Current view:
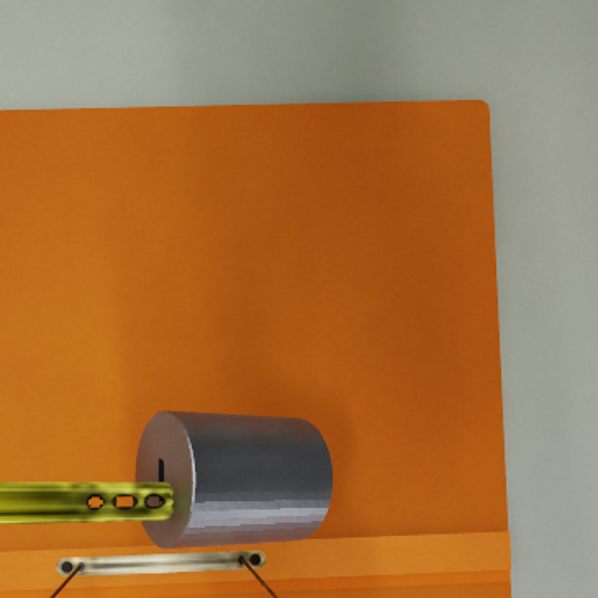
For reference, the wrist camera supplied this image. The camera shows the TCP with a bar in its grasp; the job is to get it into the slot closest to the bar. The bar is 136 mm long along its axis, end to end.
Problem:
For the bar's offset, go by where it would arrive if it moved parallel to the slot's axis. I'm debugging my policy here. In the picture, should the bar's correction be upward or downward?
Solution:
Upward
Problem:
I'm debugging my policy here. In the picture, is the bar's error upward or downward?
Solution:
Downward
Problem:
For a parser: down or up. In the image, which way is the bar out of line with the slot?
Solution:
down
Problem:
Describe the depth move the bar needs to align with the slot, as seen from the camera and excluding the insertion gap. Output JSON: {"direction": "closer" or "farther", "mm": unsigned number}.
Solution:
{"direction": "farther", "mm": 10}
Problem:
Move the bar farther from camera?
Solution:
Yes
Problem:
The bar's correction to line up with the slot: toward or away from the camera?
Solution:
Away
